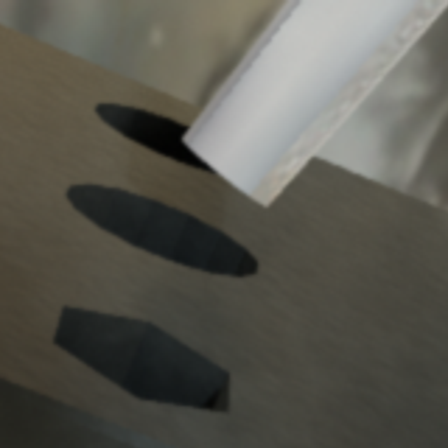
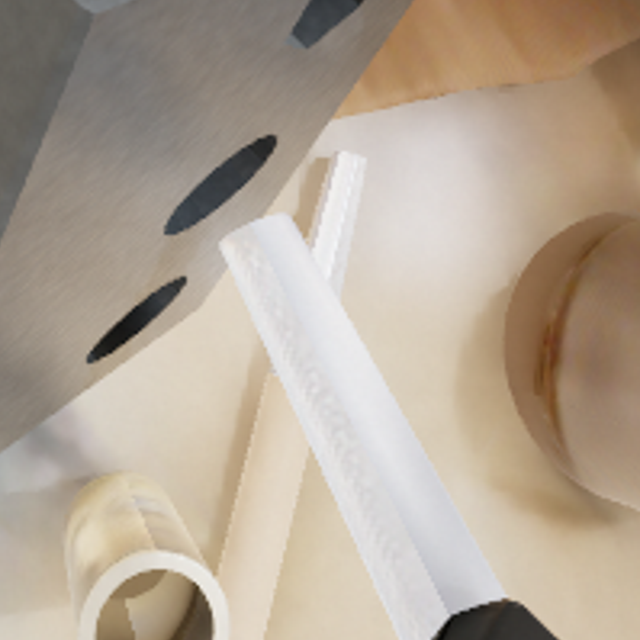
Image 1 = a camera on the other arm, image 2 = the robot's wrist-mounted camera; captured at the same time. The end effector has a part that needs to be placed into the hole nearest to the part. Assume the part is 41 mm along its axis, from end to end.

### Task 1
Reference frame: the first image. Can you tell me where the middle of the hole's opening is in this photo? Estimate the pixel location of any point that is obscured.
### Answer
x=163, y=229
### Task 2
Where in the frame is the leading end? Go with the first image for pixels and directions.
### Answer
x=223, y=174
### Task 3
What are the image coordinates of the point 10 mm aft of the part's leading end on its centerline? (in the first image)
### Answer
x=339, y=34
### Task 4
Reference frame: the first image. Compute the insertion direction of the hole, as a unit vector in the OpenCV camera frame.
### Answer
[-0.36, 0.81, 0.47]
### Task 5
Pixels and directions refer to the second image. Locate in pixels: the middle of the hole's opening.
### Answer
x=222, y=185
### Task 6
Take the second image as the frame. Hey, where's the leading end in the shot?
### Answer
x=254, y=229
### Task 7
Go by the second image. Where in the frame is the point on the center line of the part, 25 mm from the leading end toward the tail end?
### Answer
x=418, y=549
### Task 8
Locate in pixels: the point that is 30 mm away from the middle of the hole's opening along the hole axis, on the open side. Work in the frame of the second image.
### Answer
x=499, y=481
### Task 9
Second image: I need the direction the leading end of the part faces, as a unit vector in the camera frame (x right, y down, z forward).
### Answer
[-0.43, -0.79, 0.44]
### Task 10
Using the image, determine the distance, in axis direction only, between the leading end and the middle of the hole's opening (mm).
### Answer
4.8 mm
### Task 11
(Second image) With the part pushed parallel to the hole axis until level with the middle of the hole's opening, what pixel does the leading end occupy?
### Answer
x=213, y=185
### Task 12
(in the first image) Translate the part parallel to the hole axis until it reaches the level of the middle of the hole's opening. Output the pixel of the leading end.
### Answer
x=190, y=247
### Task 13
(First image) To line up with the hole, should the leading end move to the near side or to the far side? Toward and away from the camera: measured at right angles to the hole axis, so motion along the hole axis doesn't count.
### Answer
Far side
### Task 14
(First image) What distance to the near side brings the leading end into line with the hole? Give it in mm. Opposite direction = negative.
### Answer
-1.1
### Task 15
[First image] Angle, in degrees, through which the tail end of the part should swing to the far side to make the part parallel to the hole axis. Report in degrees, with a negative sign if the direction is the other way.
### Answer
-6
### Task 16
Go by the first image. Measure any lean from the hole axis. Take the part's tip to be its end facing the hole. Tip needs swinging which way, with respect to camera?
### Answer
Away from the camera.
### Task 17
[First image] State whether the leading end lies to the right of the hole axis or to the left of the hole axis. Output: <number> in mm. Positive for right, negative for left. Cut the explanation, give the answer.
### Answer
+1.9
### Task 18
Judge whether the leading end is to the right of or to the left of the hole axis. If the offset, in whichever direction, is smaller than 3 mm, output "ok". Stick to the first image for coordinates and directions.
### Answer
ok
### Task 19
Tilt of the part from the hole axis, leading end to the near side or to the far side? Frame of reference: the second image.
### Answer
Far side
